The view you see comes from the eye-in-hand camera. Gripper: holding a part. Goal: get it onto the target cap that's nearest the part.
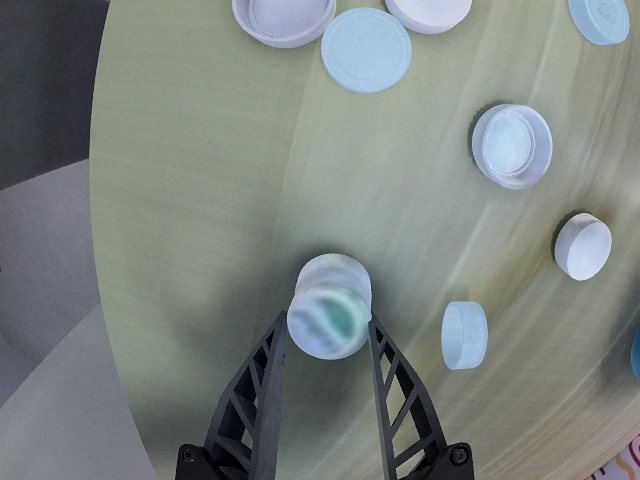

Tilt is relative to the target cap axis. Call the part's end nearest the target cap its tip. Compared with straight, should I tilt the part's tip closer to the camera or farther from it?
Closer to the camera.
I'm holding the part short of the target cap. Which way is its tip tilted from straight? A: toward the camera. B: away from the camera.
B
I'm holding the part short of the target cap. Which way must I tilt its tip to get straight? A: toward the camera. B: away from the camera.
A
